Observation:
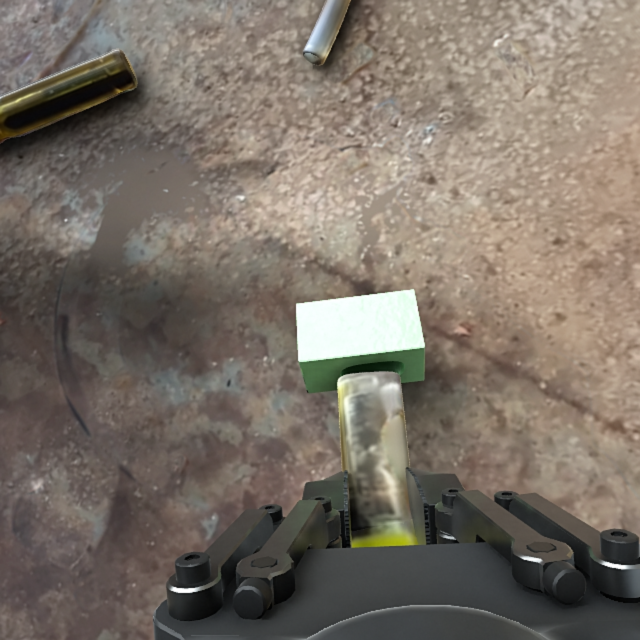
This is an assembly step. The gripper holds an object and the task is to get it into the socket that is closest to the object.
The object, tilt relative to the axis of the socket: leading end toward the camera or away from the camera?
Toward

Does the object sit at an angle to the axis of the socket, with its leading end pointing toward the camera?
Yes

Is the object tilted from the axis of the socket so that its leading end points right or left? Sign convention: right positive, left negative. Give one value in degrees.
+1

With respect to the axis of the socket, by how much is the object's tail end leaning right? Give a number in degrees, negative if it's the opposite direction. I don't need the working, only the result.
-1
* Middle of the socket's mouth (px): x=372, y=371
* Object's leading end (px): x=367, y=377
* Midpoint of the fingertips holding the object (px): x=375, y=476
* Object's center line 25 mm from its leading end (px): x=373, y=438
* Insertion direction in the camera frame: [-0.06, -0.79, 0.61]
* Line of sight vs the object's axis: 64 degrees
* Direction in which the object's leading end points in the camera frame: [-0.05, -0.85, 0.52]
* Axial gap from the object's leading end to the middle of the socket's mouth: 2.6 mm
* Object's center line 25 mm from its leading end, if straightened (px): x=374, y=435
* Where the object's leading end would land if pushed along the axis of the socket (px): x=367, y=371
